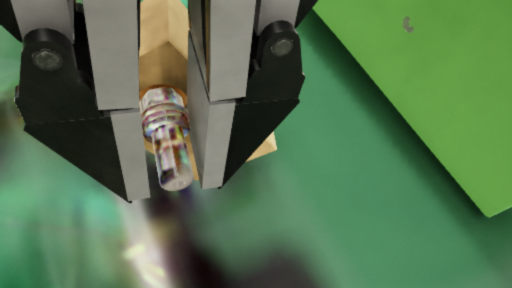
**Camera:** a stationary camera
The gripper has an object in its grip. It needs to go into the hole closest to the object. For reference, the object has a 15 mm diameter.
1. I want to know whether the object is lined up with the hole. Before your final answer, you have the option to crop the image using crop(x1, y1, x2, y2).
crop(60, 40, 250, 230)
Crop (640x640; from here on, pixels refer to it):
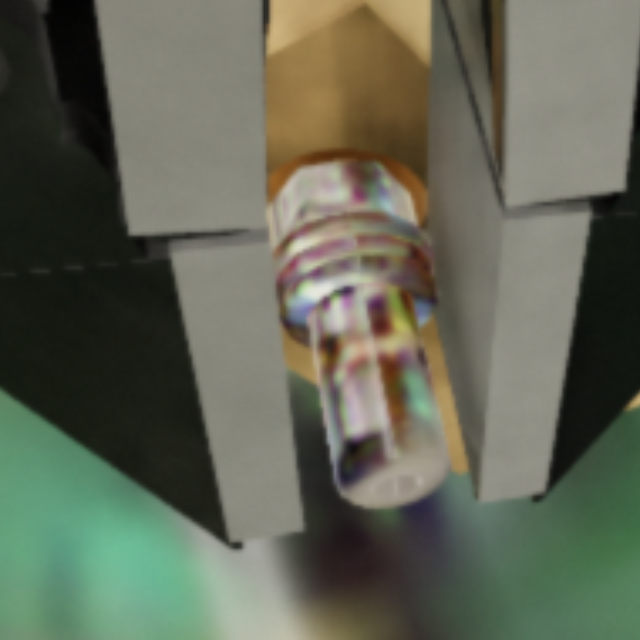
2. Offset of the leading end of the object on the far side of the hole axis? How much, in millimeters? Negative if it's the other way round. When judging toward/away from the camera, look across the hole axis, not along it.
-5.1
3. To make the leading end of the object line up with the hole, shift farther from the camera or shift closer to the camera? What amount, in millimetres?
Farther, 5.1 mm
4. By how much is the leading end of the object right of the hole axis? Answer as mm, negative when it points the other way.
-0.8
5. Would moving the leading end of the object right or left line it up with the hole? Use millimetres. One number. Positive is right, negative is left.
0.8
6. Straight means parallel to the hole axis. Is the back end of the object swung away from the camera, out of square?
Yes
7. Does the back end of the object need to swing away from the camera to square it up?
No
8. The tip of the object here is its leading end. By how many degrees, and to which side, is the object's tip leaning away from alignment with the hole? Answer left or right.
9 degrees, left
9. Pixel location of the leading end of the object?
x=337, y=197
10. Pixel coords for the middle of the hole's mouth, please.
x=346, y=204
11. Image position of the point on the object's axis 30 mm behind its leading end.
x=395, y=475
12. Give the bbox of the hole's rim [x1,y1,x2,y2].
[261, 148, 428, 254]
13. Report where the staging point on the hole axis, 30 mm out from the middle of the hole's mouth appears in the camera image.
x=347, y=467
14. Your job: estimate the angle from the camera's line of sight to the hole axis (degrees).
50 degrees
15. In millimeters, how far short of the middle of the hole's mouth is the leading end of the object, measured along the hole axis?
3.5 mm
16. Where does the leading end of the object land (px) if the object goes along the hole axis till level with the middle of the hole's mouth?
x=337, y=169
